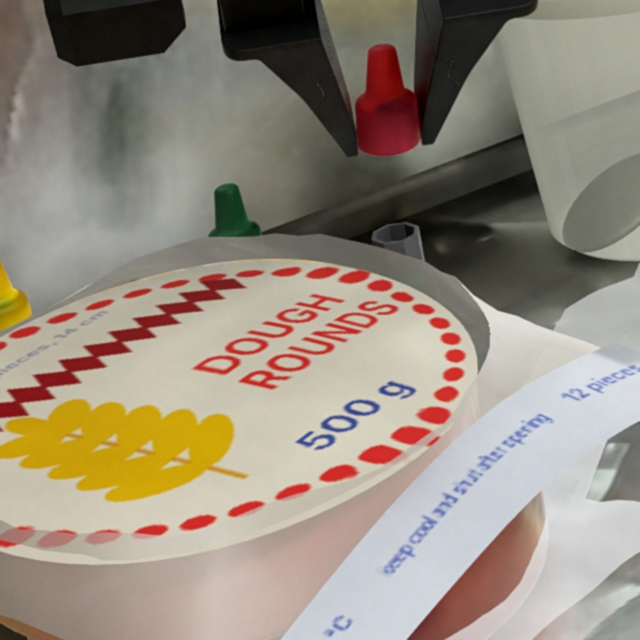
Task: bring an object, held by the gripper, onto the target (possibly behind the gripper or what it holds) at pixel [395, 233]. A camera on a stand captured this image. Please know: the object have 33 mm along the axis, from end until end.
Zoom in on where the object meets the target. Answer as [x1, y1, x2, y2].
[230, 0, 580, 350]
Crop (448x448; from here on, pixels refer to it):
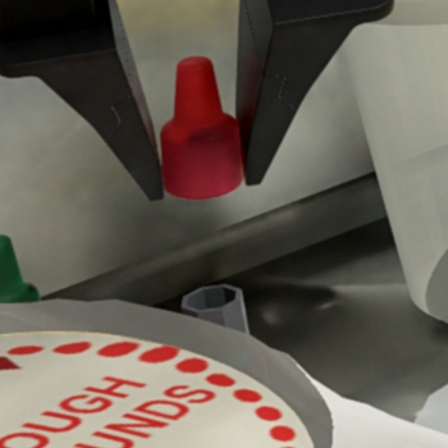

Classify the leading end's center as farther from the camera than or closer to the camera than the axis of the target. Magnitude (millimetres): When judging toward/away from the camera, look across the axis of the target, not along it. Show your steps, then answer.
Leading end at (203, 185), target at (211, 298)
Gap along the axis ≈ 34.7 mm
Pushed straight on, it lands at (225, 306)
Its miss has a component of 11.0 px closer to the camera
Scale that way ≈ 1.56 px/mm
Offset = 11.0 / 1.56 = 7.1 mm
So: closer, 7.1 mm

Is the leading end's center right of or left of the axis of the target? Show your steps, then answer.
Leading end at (203, 185), target at (211, 298)
Gap along the axis ≈ 34.7 mm
Pushed straight on, it lands at (225, 306)
Its miss has a component of 12.7 px right
Scale that way ≈ 3.78 px/mm
Offset = 12.7 / 3.78 = 3.4 mm
So: right

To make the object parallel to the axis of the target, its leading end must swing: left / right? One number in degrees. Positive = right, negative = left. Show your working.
Leading end at (203, 185)
30 mm back along its center line: (190, 74)
If it were straight, that would be at (184, 74)
The difference has a component of 6.8 px right
At about 4.01 px/mm, that's 6.8 / 4.01 = 1.7 mm
Its rear end leans asin(1.7 / 30) = 3° that way, so its leading end points left
So: 3

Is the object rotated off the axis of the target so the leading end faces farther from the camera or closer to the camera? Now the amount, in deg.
0°
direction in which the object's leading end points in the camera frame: [0.13, 0.88, 0.45]
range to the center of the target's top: 57.9 cm
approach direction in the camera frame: [0.18, 0.87, 0.45]
